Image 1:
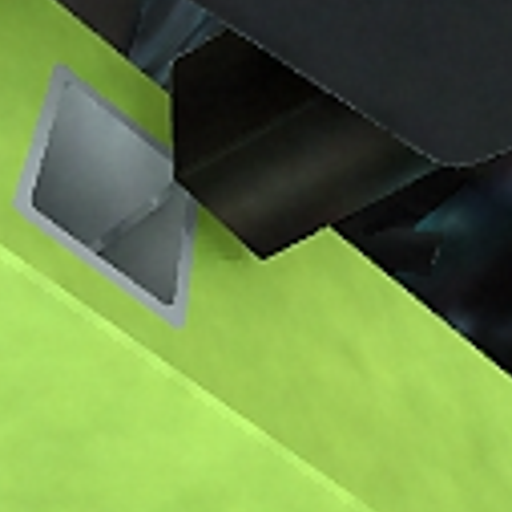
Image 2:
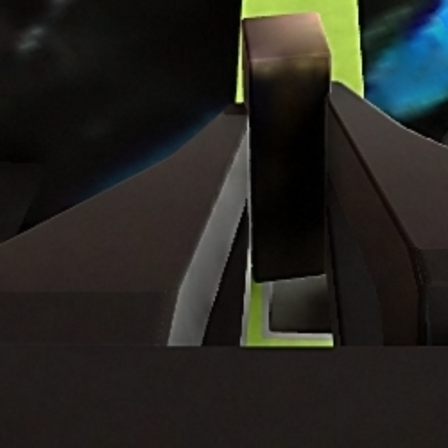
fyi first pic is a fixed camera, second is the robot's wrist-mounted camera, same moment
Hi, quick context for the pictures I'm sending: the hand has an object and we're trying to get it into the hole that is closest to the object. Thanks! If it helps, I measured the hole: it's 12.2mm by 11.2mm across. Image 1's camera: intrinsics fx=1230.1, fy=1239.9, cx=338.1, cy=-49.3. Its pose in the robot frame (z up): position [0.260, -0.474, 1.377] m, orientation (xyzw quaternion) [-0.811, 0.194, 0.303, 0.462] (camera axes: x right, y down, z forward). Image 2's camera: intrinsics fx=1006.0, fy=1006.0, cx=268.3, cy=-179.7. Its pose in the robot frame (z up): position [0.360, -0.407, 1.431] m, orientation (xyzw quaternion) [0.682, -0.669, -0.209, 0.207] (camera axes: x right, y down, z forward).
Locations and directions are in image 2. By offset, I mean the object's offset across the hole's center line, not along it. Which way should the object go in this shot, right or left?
It should go right.
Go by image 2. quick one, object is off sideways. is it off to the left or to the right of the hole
to the left
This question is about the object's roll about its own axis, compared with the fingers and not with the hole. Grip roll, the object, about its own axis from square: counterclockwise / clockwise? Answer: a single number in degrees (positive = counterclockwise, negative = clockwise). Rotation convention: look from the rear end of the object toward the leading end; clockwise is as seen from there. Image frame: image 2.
8.1
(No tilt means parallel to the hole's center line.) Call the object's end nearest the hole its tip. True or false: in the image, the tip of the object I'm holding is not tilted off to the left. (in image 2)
True
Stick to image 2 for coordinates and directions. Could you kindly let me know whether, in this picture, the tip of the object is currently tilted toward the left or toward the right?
The tip is tilted toward the right.
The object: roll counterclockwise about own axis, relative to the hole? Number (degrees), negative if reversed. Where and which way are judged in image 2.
8.9
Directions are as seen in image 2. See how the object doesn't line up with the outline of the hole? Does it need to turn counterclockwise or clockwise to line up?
clockwise
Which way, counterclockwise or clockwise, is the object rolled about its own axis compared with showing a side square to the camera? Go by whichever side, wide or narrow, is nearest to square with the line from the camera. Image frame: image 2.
Counterclockwise
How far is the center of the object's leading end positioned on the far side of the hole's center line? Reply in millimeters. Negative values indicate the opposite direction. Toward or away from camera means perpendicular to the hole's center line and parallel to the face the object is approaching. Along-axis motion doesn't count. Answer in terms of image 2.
4
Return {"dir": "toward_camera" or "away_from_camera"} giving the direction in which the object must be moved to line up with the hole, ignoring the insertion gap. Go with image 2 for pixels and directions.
{"dir": "toward_camera"}
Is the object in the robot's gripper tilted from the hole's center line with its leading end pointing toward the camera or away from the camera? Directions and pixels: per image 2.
Toward
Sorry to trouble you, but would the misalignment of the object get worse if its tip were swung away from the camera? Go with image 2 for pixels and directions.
No
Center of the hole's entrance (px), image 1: x=117, y=189
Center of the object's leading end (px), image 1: x=213, y=161
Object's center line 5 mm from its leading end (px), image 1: x=276, y=126
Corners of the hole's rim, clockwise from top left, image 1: x=65, y=77, x=189, y=177, x=173, y=311, x=29, y=205
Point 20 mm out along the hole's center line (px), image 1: x=357, y=0
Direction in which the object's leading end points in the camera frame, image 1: [-0.84, 0.49, 0.22]
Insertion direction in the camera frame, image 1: [-0.74, 0.59, 0.31]
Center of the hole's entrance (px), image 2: x=310, y=296
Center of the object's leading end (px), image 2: x=285, y=254
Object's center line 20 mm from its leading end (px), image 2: x=285, y=151
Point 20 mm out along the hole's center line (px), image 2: x=316, y=215
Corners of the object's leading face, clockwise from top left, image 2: x=246, y=232, x=316, y=224, x=328, y=276, x=253, y=285
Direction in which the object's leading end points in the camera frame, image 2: [0.01, 0.91, 0.41]
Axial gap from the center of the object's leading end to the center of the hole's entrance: 4 mm
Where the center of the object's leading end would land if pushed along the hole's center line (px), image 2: x=285, y=267
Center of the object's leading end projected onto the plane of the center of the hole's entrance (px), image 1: x=175, y=191
